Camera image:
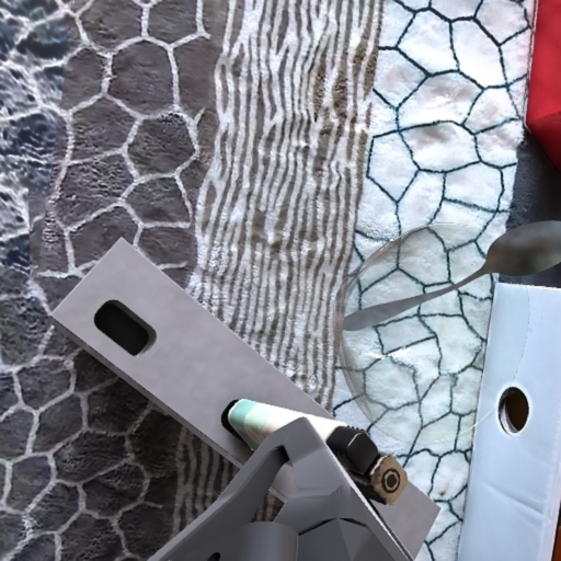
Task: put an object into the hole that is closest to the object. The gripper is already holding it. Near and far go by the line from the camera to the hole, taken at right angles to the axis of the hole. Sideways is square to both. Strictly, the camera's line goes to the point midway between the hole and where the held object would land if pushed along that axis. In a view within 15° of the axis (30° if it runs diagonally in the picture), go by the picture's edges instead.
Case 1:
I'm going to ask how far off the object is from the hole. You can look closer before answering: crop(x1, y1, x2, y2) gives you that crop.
crop(170, 310, 410, 550)
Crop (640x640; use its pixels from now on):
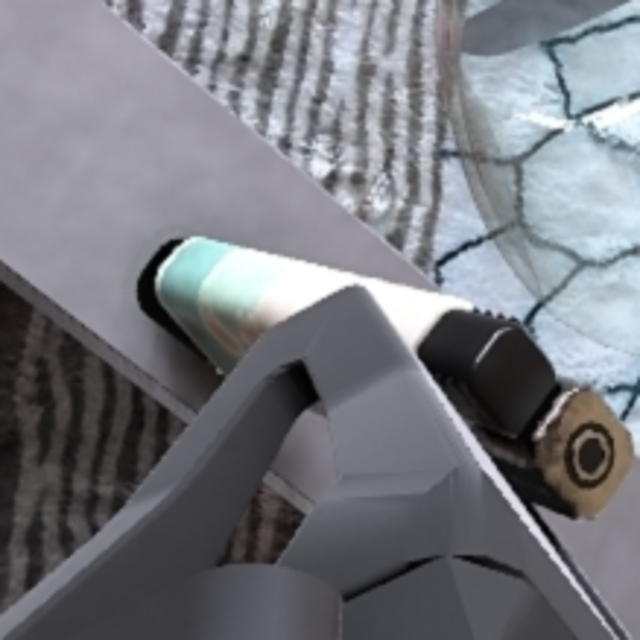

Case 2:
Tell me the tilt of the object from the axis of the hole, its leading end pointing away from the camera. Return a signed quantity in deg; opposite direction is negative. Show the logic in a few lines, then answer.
If it were straight, the object would be seen about 22° from end-on
It's seen about 28° from end-on
Its tail end leans 28 - 22 = 6° away from the camera, so its leading end points towards the camera
So: -6

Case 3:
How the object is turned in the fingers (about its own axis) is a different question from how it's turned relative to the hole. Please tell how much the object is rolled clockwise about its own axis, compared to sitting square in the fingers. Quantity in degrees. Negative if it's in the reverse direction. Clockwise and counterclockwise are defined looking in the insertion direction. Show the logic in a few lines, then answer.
Across its leading end, its midline runs from (189, 338) to (242, 279)
Square in the fingers, that would run from (188, 337) to (243, 279)
So it's rolled about 2° counterclockwise
So: -2

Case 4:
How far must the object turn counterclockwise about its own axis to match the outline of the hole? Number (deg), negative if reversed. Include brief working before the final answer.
Across its leading end, its midline runs from (189, 338) to (242, 279)
Matched to the hole, that would run from (193, 342) to (238, 275)
So it's rolled about 9° clockwise
So: +9

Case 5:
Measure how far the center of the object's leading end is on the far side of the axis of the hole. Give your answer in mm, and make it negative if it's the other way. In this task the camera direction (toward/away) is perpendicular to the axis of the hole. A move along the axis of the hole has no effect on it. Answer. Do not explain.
+0.4

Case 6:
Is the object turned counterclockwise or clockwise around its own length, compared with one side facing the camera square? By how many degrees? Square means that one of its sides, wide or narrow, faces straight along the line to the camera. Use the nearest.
27° clockwise

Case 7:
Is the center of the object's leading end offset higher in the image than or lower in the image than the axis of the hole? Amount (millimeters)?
0.3 mm higher

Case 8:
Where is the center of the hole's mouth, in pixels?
(209, 308)

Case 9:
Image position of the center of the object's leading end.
(216, 308)

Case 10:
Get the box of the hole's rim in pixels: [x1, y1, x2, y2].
[136, 239, 278, 377]

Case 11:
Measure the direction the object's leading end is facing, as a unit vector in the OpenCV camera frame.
[-0.49, 0.09, 0.87]

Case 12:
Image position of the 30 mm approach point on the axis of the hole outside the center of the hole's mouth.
(289, 336)

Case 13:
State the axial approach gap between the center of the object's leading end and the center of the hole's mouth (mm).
1.8

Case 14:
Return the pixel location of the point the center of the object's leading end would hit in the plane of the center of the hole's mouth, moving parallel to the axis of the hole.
(211, 306)

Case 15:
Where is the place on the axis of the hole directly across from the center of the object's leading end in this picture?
(213, 309)
